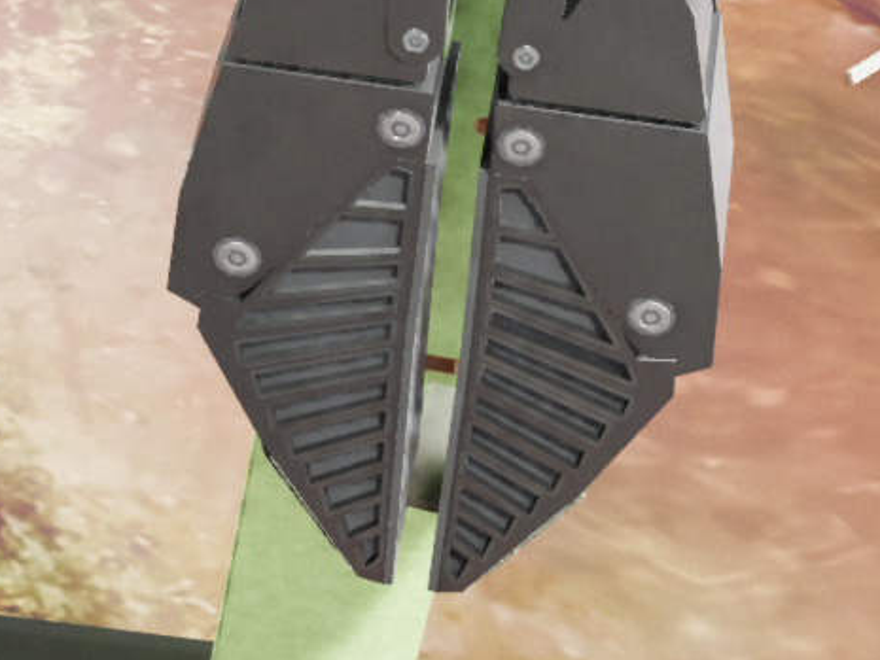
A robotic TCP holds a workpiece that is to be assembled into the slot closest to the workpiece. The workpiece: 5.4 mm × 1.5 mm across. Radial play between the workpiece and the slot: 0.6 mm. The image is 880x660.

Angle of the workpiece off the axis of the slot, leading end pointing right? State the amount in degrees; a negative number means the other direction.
+2

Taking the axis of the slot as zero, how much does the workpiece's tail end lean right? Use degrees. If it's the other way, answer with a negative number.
-2

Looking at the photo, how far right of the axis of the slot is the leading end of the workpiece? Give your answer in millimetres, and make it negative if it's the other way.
+3

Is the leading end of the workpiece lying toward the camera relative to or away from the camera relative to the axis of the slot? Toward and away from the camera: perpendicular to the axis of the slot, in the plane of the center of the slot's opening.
Away

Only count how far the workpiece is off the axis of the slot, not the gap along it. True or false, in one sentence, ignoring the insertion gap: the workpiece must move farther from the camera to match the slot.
False, it must not move farther from the camera.

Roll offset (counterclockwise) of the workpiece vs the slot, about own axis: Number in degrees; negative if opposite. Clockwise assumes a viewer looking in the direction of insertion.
-2

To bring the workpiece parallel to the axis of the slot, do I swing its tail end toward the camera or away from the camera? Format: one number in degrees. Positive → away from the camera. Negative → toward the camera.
+22

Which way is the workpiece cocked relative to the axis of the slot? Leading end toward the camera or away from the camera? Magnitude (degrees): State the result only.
Away, 22°
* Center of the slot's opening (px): [431, 362]
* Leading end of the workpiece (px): [447, 390]
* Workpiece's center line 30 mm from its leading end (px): [427, 486]
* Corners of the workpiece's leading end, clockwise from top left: [428, 381], [468, 390], [465, 400], [426, 391]
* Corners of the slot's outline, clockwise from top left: [408, 351], [456, 360], [453, 373], [405, 365]
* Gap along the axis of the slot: 4 mm
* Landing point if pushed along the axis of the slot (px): [450, 368]
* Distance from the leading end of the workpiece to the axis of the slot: 3 mm
